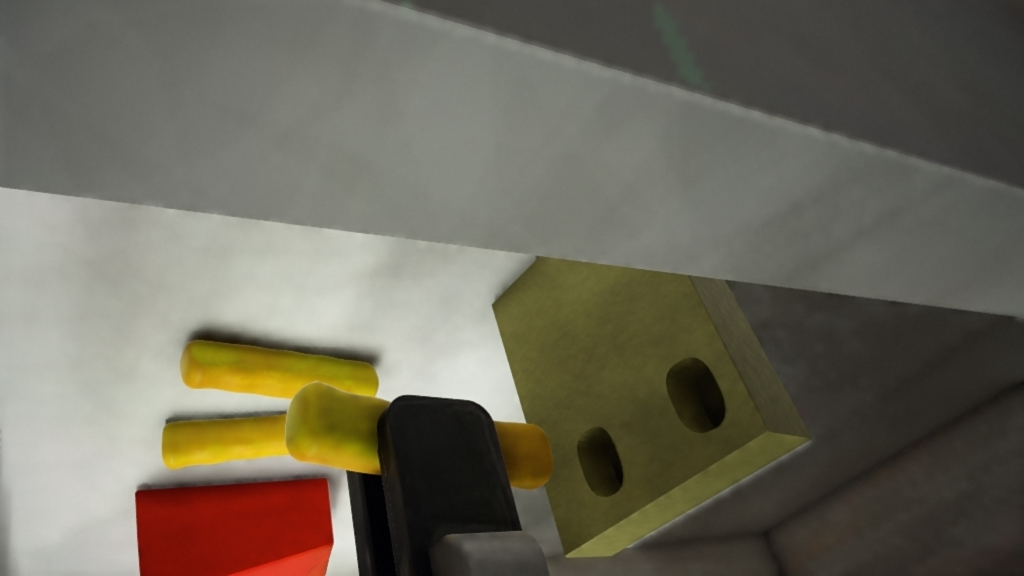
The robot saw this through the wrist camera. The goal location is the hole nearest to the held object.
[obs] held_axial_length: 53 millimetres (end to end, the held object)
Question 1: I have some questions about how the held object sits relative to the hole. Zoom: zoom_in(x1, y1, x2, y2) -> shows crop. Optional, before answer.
zoom_in(360, 186, 750, 576)
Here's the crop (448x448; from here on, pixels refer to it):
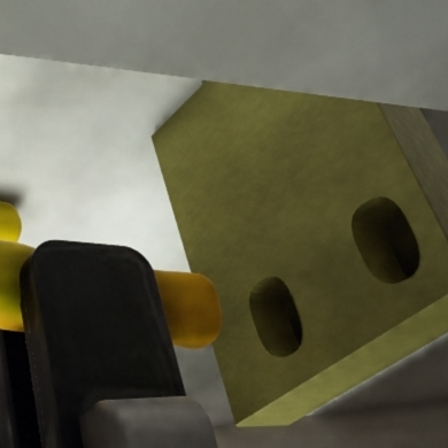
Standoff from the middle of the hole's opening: 20 mm
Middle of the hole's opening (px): (275, 316)
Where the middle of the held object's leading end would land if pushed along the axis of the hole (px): (285, 318)
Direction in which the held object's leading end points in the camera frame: [0.82, 0.25, 0.51]
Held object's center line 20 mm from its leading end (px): (116, 296)
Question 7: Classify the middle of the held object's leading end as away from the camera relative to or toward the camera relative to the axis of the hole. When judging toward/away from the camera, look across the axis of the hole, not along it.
Toward
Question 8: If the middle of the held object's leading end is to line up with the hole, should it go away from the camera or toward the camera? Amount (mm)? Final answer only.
3 mm away
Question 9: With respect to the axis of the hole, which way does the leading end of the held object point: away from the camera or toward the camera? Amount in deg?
6° toward
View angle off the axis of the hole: 43°
